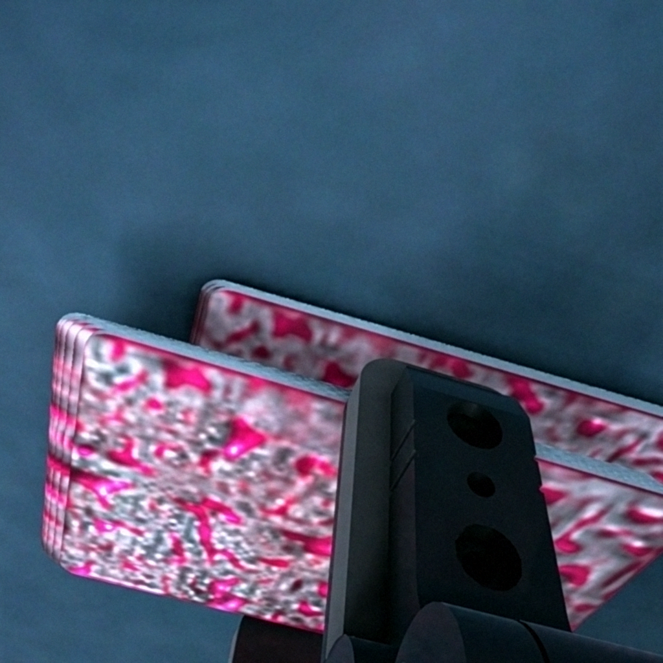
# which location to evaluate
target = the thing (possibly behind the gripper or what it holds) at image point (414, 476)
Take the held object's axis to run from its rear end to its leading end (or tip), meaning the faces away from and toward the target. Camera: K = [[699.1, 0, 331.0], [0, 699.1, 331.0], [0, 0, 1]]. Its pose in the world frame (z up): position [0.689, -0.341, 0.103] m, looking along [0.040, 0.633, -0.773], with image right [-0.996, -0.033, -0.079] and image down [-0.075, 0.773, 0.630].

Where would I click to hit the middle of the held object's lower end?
(320, 516)
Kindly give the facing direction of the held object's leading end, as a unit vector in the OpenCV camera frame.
[0.09, -0.63, 0.77]
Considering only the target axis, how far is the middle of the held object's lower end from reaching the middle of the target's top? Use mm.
14.4 mm
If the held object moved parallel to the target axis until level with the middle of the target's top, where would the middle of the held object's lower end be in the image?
(328, 448)
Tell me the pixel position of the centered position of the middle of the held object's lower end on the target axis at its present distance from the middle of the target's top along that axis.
(415, 545)
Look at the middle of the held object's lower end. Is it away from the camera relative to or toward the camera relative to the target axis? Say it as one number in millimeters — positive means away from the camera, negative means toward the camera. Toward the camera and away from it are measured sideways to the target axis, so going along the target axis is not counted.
-6.3
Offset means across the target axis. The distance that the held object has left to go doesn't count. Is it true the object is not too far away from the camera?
Yes
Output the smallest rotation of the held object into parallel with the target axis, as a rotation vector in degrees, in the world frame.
[0, 0, 0]
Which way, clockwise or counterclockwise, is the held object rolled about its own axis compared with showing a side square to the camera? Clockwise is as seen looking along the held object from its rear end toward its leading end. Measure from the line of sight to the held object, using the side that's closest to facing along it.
Clockwise
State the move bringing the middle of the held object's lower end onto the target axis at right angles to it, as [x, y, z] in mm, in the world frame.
[-15.9, 5.6, 0.0]
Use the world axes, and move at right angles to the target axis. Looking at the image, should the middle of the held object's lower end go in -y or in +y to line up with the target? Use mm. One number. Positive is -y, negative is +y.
-5.6
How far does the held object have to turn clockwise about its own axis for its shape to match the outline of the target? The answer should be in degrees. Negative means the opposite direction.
0
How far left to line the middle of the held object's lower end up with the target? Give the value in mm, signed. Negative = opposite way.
-15.7
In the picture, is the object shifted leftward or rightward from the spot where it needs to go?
It's shifted leftward.
